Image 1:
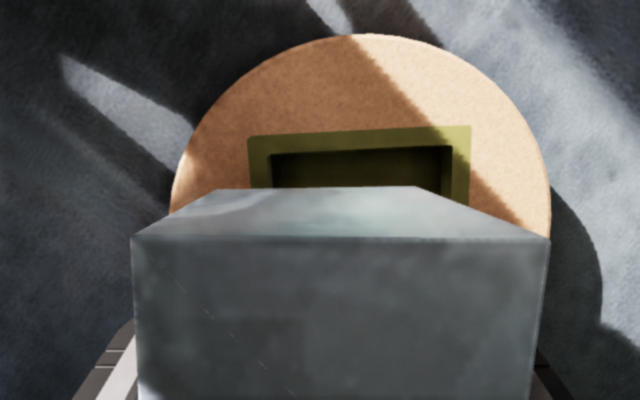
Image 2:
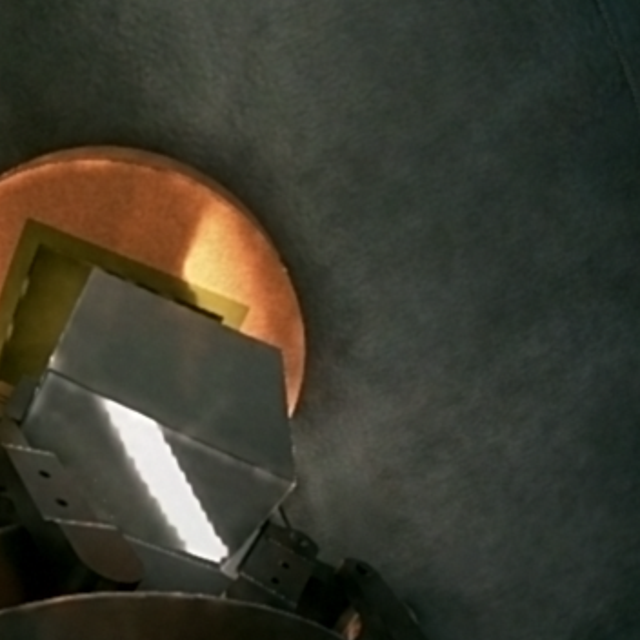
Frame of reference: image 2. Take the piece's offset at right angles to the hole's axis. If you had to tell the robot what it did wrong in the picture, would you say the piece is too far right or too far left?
I'd say it's too far right.

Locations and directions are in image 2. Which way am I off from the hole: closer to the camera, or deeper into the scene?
Closer to the camera.

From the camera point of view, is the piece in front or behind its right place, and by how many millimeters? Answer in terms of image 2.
In front, 5.3 mm

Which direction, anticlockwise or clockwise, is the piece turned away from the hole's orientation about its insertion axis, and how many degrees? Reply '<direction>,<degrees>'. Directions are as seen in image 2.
clockwise,2

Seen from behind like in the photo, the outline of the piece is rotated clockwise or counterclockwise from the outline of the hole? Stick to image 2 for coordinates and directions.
clockwise
